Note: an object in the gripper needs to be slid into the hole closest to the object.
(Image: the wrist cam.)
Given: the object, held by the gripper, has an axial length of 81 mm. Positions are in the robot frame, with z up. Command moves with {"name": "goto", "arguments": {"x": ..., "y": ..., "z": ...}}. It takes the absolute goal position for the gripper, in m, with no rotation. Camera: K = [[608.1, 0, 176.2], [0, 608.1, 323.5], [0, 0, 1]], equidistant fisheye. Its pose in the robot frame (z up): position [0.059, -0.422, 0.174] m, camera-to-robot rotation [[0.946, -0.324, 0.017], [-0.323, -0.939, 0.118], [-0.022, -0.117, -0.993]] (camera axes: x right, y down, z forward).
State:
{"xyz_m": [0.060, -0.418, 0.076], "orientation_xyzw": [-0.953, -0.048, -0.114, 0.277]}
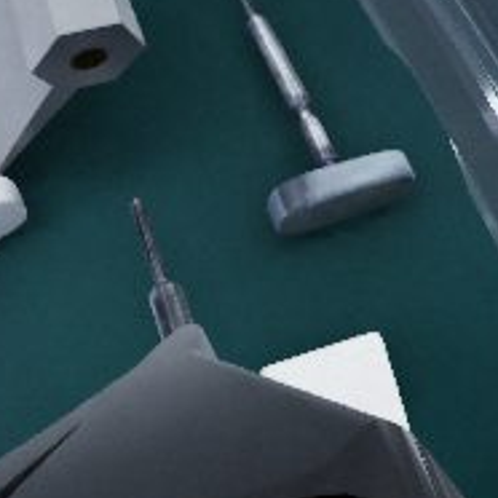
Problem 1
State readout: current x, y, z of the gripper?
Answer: [0.060, -0.418, 0.076]
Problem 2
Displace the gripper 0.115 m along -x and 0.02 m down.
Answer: {"name": "goto", "arguments": {"x": -0.055, "y": -0.418, "z": 0.056}}
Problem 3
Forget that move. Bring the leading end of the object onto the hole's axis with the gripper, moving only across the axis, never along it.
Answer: {"name": "goto", "arguments": {"x": 0.060, "y": -0.418, "z": 0.080}}
